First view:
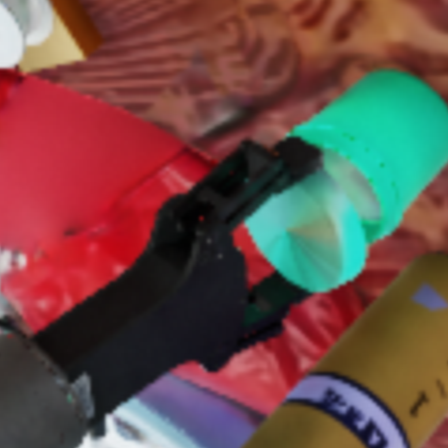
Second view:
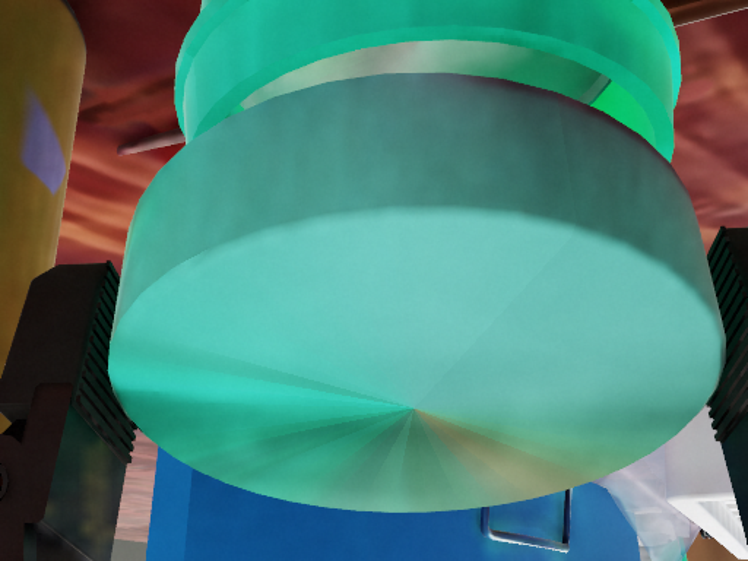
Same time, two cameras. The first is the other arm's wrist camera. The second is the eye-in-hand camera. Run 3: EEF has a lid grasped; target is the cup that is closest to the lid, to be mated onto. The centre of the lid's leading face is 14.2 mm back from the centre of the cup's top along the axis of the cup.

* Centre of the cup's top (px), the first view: (328, 193)
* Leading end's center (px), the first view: (311, 215)
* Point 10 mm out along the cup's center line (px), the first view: (316, 205)
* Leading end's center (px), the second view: (409, 292)
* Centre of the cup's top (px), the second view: (426, 186)
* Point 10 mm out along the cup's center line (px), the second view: (430, 258)
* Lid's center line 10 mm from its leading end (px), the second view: (412, 364)
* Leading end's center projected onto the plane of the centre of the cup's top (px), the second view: (406, 189)
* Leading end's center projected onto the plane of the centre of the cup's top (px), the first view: (328, 198)
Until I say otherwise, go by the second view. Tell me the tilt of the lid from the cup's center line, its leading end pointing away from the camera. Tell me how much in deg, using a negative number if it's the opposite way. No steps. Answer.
+13
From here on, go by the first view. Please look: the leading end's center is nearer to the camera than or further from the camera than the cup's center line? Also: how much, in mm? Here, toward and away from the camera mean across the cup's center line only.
2.1 mm further
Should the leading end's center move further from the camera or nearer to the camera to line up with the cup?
Nearer
